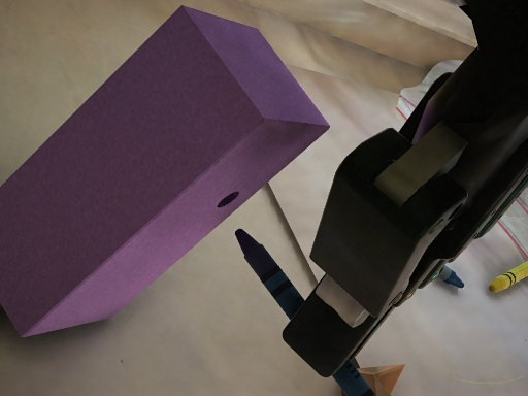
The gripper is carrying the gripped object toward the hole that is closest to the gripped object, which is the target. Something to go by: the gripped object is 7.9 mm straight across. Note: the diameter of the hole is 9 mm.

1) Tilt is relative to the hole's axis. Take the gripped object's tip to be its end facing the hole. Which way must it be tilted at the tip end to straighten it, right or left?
right

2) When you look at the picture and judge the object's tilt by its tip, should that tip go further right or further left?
The tip should go further right.

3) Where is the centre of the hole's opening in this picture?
(228, 199)

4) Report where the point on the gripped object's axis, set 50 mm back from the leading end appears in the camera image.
(325, 347)

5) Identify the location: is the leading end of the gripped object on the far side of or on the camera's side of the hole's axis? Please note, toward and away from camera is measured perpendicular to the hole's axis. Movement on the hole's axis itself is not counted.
Far side

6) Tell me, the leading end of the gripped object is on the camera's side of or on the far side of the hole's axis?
Far side

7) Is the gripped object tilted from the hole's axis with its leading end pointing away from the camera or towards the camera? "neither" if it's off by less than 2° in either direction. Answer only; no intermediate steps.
Towards

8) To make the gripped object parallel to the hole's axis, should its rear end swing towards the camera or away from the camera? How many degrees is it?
Towards, 5°

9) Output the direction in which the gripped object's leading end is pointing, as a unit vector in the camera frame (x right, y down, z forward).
[-0.60, -0.78, 0.17]

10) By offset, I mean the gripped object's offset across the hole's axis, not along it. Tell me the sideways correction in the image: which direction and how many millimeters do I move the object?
Right, 3 mm

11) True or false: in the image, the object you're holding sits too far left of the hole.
True

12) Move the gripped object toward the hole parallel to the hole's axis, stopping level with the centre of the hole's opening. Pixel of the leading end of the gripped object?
(223, 210)

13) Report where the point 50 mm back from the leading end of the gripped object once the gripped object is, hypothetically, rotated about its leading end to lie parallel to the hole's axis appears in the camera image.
(321, 350)

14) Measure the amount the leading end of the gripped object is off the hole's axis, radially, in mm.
9 mm
